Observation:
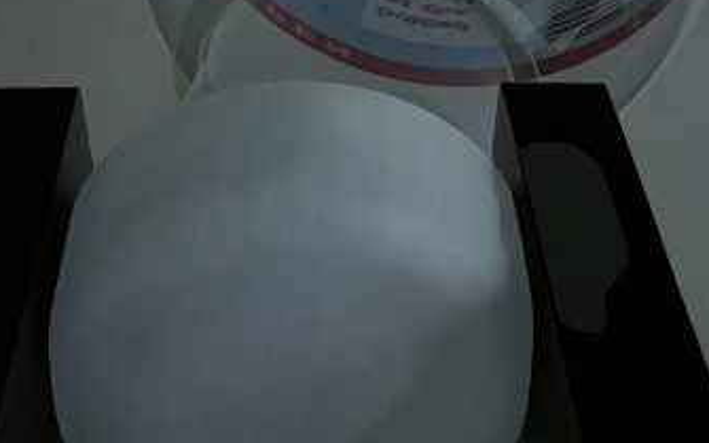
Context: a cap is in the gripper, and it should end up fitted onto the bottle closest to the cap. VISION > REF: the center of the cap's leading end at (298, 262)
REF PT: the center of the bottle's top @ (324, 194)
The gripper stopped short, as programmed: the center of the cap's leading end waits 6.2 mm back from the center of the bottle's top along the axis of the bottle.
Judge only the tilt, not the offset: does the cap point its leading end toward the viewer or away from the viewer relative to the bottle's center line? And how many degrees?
Away, 5.3°
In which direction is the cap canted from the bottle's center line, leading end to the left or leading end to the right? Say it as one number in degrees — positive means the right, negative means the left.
-12.1
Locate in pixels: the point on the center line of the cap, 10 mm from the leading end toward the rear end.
(297, 386)
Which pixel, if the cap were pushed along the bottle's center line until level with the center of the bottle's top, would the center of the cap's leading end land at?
(320, 197)
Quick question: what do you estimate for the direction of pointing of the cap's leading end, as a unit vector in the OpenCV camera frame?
[-0.07, -0.57, 0.82]
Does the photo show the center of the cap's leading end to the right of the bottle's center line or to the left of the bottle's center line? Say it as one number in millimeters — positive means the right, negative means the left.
-0.2
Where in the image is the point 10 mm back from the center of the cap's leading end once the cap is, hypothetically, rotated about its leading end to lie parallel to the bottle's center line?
(256, 388)
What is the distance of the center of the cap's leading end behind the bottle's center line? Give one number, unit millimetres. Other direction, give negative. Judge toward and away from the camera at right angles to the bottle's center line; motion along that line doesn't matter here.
0.5
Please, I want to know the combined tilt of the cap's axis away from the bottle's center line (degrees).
13.2°
